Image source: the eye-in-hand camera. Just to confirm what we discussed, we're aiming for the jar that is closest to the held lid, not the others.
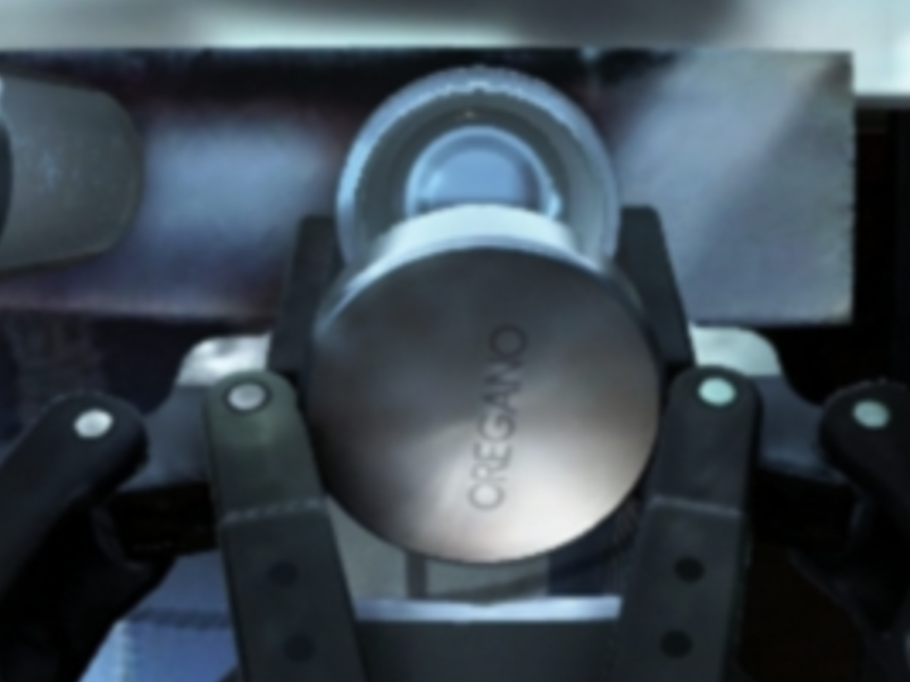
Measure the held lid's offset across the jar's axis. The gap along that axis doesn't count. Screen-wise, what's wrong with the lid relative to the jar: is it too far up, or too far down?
It's too far down on the screen.
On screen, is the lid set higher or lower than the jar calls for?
lower
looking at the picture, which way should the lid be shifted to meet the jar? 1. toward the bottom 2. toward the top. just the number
2
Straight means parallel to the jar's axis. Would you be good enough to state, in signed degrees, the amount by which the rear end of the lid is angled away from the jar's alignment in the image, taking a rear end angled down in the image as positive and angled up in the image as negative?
+14°
